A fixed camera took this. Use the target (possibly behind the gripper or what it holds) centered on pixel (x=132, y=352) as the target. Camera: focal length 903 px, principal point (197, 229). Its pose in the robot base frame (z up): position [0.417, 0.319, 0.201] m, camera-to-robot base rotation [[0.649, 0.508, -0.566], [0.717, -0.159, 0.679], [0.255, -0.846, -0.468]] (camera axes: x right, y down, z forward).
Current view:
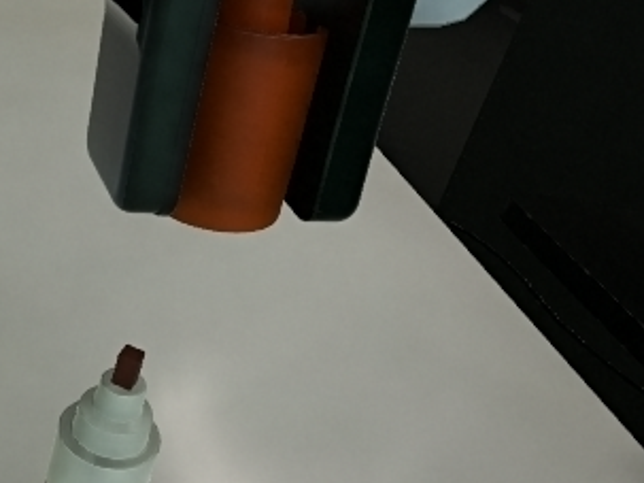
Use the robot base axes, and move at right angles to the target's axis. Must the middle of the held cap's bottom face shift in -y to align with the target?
No

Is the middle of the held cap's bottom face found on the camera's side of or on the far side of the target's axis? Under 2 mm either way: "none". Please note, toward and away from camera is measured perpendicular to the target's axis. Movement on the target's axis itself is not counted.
Camera's side

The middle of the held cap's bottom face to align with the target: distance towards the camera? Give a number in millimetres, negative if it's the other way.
-9

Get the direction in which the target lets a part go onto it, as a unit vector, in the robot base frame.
[0.00, 0.00, -1.00]

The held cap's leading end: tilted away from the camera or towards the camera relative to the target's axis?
Towards

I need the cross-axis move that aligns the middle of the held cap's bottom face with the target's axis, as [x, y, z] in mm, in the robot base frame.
[-9.7, 3.5, 0.0]

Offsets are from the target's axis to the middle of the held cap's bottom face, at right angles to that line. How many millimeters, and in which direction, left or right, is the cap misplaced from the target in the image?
5 mm, right

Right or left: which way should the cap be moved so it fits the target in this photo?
left

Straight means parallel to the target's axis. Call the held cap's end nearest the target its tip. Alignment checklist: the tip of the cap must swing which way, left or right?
left

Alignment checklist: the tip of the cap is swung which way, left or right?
right

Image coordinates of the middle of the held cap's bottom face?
(212, 202)

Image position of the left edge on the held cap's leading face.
(146, 189)

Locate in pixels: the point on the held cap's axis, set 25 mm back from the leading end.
(249, 19)

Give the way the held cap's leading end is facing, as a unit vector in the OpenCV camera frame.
[-0.17, 0.89, 0.43]

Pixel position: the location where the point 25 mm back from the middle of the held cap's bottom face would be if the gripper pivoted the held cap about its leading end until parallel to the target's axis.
(266, 25)

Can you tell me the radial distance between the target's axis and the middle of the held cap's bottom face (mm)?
10 mm
